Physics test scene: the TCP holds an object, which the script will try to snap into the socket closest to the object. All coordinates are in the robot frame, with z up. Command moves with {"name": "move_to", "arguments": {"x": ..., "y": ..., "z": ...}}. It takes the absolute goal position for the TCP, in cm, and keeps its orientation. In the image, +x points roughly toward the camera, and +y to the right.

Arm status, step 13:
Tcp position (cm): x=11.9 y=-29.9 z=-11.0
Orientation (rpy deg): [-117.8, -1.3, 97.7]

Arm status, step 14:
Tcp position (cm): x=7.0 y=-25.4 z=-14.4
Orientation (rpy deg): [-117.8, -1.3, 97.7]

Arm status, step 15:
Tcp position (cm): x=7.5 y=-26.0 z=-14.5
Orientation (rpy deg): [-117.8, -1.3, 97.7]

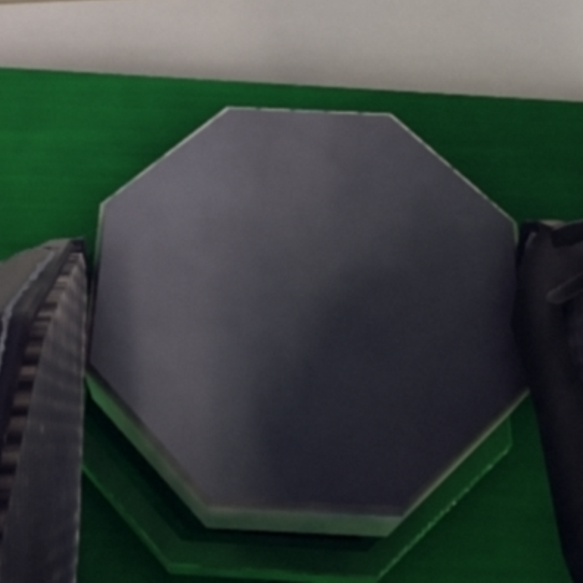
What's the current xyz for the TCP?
x=7.5 y=-26.0 z=-14.5
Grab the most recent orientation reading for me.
[-117.8, -1.3, 97.7]
